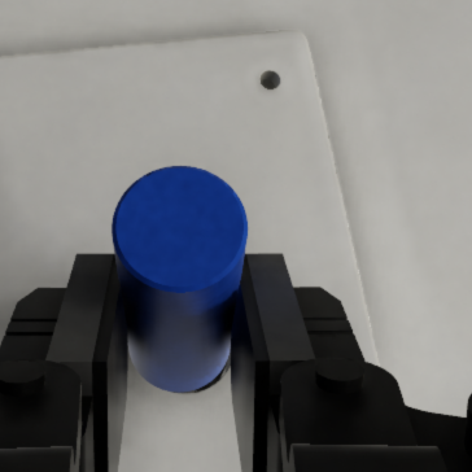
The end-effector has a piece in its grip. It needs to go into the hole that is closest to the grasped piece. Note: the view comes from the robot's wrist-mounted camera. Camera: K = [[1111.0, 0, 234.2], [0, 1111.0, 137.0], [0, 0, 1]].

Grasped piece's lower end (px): [179, 342]
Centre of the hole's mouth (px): [184, 340]
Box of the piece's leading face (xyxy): [128, 293, 230, 393]
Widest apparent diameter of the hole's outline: 103 px
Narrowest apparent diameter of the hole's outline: 101 px
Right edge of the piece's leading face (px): [230, 342]
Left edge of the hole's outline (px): [132, 339]
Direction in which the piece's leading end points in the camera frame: [-0.04, 0.44, 0.90]
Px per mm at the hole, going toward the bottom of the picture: 6.0
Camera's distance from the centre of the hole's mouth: 18.9 cm
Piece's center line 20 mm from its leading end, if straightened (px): [195, 315]
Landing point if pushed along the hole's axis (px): [172, 354]
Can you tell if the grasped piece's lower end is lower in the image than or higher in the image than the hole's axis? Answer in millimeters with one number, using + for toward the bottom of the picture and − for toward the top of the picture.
2.2
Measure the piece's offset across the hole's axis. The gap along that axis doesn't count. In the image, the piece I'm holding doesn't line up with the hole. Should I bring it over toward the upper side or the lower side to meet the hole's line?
upper
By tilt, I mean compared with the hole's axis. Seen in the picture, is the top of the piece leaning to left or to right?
left
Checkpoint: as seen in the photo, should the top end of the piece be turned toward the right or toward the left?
right
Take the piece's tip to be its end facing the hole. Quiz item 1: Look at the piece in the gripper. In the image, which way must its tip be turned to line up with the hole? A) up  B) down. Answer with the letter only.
A
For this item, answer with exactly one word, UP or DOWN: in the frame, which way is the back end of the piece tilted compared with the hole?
UP
